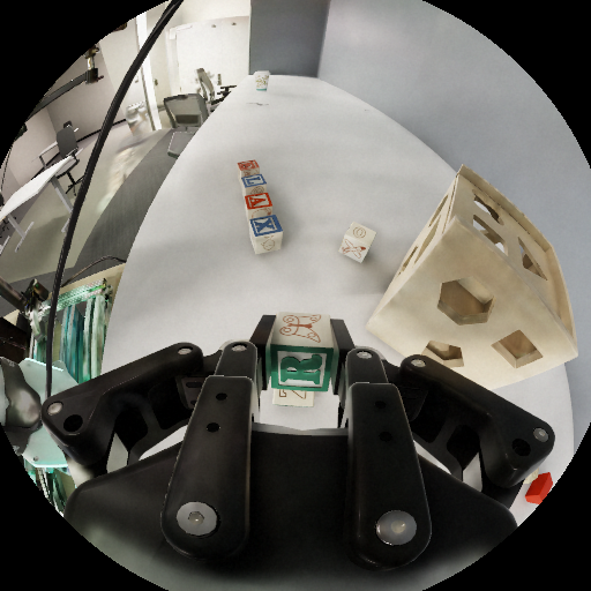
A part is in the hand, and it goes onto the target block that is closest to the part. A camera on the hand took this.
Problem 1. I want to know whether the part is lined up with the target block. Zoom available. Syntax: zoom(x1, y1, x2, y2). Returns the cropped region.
zoom(240, 300, 360, 420)
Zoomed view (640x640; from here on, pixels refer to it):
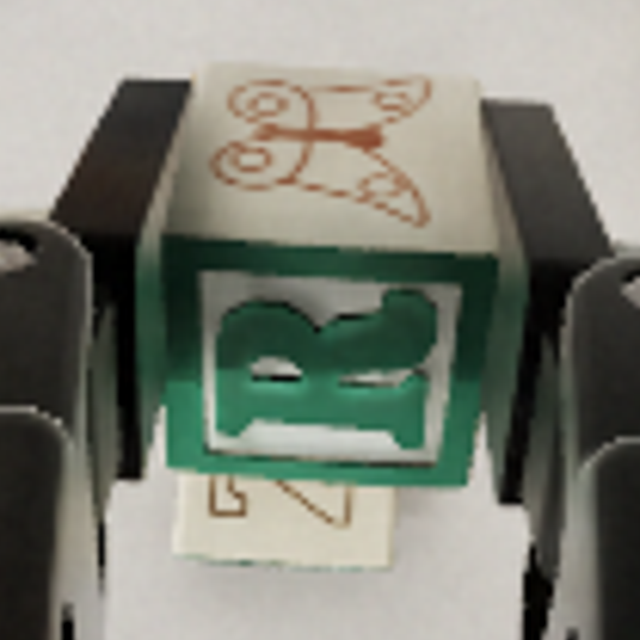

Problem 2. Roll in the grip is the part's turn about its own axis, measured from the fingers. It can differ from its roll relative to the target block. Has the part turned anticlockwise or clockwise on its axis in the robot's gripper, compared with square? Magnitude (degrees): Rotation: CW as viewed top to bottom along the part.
Clockwise, 1°

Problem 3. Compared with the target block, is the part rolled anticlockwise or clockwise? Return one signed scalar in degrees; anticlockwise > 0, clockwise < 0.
-2

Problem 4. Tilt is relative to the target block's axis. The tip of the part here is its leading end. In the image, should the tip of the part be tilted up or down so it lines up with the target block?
up

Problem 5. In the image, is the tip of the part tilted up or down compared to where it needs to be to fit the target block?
down

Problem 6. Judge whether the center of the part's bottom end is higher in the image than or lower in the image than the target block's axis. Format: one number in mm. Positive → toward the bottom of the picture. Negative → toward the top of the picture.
-4.0

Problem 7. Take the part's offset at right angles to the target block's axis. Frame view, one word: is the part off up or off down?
up

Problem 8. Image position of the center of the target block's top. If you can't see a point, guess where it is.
(292, 454)

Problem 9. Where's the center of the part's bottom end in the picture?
(323, 380)

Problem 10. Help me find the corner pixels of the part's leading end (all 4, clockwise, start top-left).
(202, 282), (457, 296), (470, 494), (162, 475)

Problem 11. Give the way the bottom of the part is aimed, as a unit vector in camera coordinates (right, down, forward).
[-0.03, 0.91, 0.41]

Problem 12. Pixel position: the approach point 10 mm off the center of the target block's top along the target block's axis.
(298, 445)

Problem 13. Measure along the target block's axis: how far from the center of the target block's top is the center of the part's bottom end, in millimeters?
Unclear when looking along the axis: probably 32 to 49 mm. A side view would help.

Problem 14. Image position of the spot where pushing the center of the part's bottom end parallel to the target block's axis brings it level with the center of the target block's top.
(295, 425)

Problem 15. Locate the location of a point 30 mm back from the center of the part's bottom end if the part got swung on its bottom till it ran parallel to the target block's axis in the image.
(362, 319)
